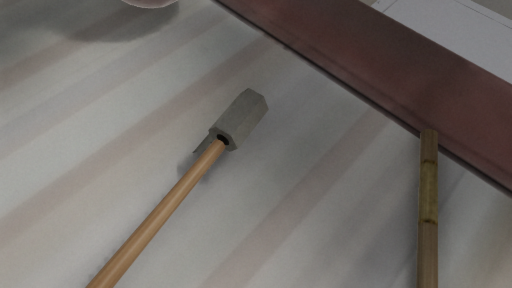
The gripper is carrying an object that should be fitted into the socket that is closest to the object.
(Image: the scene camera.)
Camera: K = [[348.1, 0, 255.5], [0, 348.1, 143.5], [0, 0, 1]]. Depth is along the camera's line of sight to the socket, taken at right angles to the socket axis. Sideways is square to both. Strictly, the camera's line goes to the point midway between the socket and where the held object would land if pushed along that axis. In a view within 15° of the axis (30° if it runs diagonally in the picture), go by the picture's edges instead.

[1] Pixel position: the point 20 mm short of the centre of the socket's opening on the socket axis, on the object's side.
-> (193, 175)
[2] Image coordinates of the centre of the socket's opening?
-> (222, 139)
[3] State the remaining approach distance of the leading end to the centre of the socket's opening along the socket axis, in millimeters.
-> 1 mm
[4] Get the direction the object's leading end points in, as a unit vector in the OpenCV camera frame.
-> [0.51, -0.67, 0.54]
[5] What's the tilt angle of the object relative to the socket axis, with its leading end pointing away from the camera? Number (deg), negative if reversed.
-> +4
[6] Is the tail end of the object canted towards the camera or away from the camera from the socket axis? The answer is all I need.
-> towards
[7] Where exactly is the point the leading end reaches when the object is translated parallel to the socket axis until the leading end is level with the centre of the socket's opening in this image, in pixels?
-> (222, 141)
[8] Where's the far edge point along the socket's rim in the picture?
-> (220, 142)
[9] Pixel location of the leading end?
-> (220, 143)
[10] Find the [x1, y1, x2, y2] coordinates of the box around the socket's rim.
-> [216, 134, 229, 145]
